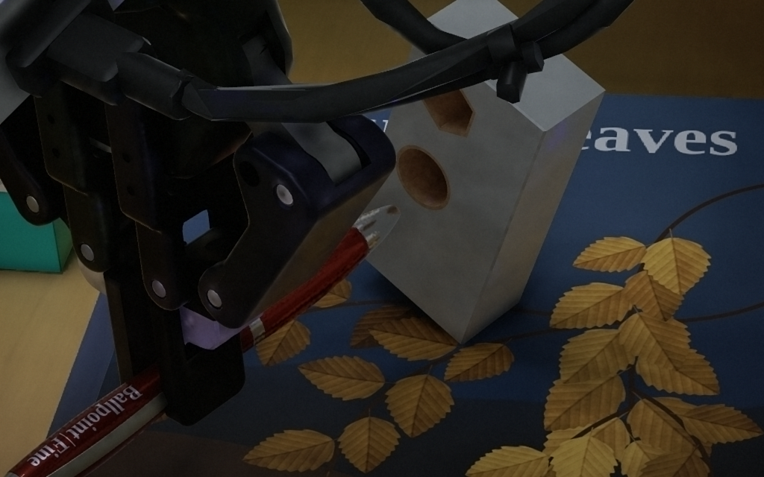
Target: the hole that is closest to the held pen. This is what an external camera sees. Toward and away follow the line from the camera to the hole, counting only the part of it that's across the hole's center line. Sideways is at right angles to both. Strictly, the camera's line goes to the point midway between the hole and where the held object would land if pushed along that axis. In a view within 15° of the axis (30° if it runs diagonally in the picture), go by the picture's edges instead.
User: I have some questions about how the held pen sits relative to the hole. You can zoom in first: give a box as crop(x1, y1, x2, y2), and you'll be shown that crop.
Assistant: crop(290, 60, 500, 270)
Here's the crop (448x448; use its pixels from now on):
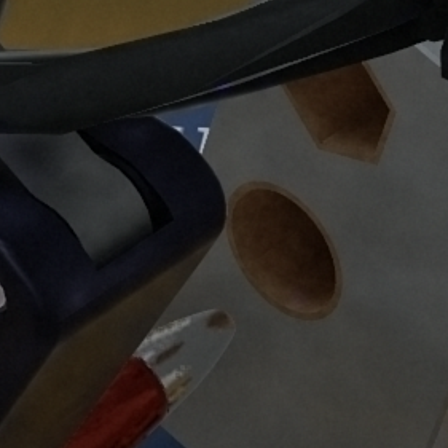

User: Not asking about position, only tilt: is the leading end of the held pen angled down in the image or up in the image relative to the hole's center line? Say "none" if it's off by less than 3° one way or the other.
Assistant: none

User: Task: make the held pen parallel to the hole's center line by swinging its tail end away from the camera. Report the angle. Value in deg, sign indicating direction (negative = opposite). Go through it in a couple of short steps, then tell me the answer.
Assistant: Leading end at [225, 320]
20 mm back along its center line: [110, 407]
If it were straight, that would be at [112, 398]
The difference has a component of 7.4 px away from the camera
At about 4.72 px/mm, that's 7.4 / 4.72 = 1.6 mm
Its tail end leans asin(1.6 / 20) = 5° that way, so its leading end points towards the camera
Answer: -5

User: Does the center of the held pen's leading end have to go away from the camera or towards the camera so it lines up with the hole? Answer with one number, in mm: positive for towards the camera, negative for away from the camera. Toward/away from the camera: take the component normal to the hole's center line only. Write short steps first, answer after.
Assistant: Leading end at [225, 320], hole at [283, 251]
Gap along the axis ≈ 10.4 mm
Pushed straight in, it lands at [283, 281]
Its miss has a component of 17.2 px away from the camera
Scale that way ≈ 4.88 px/mm
Offset = 17.2 / 4.88 = 3.5 mm
Answer: +3.5

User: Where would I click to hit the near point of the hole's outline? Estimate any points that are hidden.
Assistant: [317, 227]

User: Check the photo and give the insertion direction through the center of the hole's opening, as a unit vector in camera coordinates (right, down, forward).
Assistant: [0.68, -0.47, 0.57]

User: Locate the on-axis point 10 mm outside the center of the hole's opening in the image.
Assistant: [227, 288]

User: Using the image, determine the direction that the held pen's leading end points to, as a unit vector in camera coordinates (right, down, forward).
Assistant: [0.69, -0.52, 0.50]
